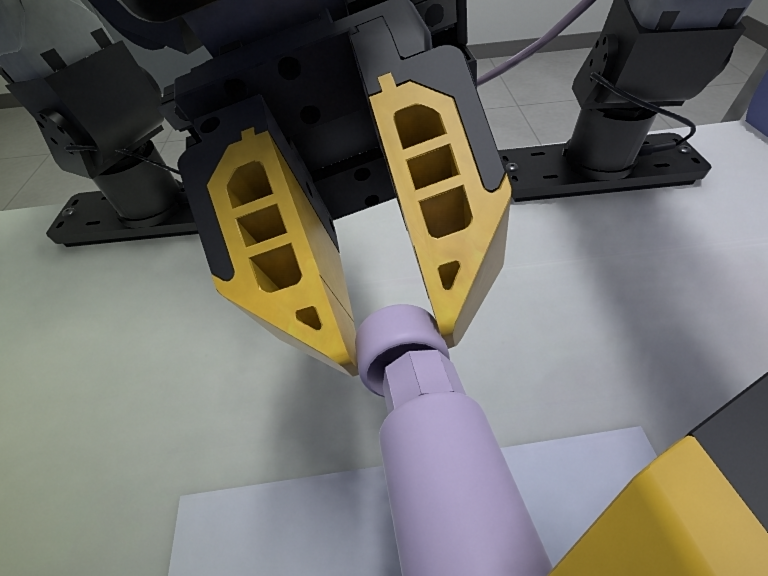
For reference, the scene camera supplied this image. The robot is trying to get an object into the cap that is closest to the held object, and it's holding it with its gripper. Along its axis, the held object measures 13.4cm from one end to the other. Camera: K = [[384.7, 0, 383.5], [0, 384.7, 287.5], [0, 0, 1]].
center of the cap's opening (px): (406, 371)
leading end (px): (417, 375)
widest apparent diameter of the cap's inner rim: 79 px
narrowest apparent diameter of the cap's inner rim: 52 px
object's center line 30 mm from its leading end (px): (460, 513)
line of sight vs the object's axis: 51 degrees
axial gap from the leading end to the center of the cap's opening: 1 mm
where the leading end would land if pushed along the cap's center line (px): (416, 370)
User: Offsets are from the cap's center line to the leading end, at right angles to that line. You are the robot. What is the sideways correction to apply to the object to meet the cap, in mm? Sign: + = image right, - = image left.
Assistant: -2 mm
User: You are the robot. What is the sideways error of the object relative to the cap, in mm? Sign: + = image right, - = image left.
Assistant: +2 mm
